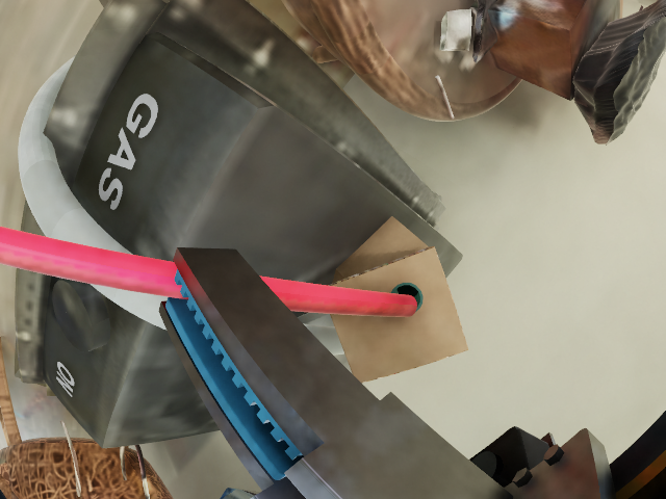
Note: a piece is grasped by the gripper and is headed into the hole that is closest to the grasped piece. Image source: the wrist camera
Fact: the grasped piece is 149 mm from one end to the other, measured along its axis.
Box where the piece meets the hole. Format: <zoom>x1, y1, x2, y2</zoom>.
<zoom>340, 260, 450, 370</zoom>
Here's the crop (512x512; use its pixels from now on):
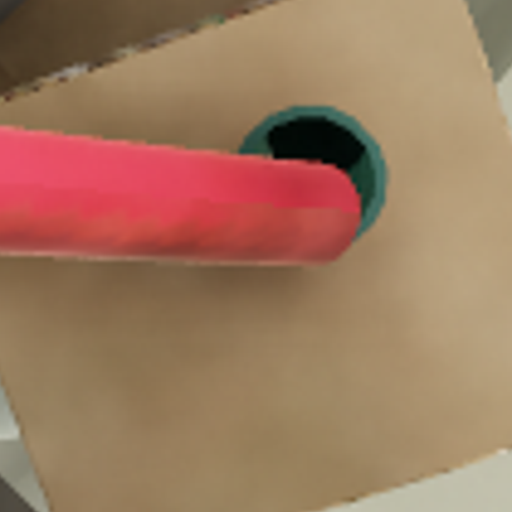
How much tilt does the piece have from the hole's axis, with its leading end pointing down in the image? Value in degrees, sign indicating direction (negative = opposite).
11
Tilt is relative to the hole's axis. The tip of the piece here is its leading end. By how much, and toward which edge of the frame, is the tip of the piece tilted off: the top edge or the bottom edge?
11° toward the bottom edge
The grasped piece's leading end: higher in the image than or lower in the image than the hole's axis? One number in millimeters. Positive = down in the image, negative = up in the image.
2.6
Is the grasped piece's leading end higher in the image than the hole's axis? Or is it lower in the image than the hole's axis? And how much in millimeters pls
Lower, 2.6 mm
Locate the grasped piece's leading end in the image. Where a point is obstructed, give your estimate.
(315, 214)
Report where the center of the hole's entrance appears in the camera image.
(310, 180)
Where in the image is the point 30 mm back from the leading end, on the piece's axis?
(105, 197)
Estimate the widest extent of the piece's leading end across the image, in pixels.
104 px
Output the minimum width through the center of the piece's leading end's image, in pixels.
86 px
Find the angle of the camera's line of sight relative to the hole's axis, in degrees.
9°
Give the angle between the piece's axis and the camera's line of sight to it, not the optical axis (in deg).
34°
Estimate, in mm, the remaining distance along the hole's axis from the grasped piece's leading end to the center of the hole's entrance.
Hard to tell when looking along the axis: roughly 0 to 6 mm. A side view would settle it.
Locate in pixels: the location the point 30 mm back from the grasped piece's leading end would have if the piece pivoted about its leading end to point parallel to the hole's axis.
(306, 288)
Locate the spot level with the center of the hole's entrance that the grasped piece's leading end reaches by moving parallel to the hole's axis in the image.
(316, 207)
